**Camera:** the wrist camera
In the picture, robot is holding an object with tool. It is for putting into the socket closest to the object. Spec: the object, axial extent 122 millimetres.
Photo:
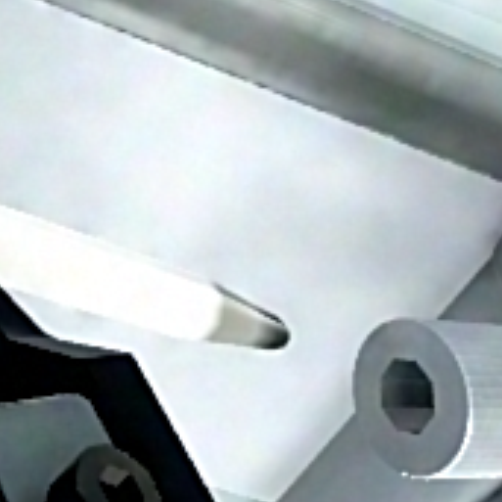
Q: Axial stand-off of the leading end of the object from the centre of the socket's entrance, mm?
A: 20.0 mm
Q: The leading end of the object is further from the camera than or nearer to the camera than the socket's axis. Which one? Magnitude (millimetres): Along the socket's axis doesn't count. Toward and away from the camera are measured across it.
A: further, 0.4 mm
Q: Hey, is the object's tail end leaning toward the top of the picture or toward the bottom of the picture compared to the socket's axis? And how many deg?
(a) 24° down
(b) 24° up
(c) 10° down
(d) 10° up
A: d
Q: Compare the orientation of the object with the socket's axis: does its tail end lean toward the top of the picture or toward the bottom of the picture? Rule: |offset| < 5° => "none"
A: up
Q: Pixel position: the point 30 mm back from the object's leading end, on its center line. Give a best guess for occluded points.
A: [84, 272]
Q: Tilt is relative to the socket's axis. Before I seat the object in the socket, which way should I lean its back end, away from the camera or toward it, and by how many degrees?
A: Away from the camera, by 6 degrees.
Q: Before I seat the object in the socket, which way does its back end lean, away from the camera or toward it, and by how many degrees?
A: Toward the camera, by 6 degrees.
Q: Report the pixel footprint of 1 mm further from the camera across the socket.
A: 5.9
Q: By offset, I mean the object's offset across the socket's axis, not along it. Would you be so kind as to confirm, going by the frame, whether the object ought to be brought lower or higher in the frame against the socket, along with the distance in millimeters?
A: Lower, 6.5 mm
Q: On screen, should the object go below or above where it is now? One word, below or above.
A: below
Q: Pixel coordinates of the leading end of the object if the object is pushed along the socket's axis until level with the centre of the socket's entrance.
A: [400, 343]
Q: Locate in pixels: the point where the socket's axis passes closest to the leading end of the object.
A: [286, 392]
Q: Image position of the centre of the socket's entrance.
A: [406, 395]
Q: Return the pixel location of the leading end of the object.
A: [282, 336]
